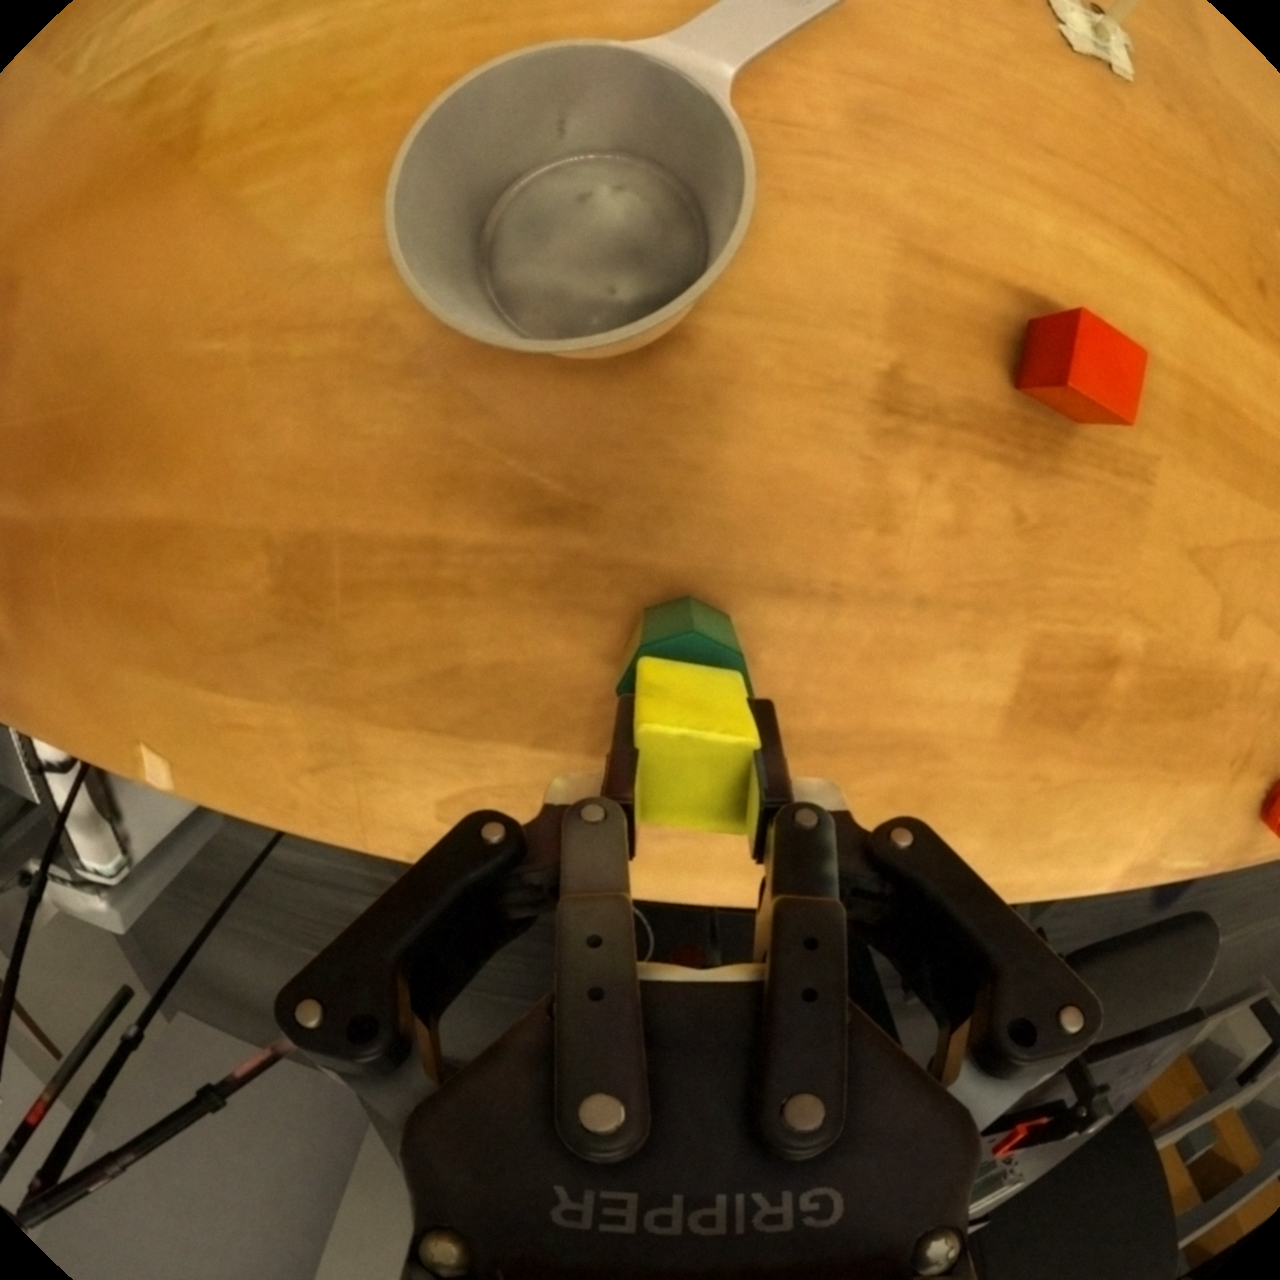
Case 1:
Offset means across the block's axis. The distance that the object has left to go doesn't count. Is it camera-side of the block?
No.
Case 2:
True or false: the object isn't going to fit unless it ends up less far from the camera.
True
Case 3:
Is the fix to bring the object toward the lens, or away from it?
Toward the lens, 1.9 mm.
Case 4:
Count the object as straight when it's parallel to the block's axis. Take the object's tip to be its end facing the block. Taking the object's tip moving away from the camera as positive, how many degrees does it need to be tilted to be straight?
5°
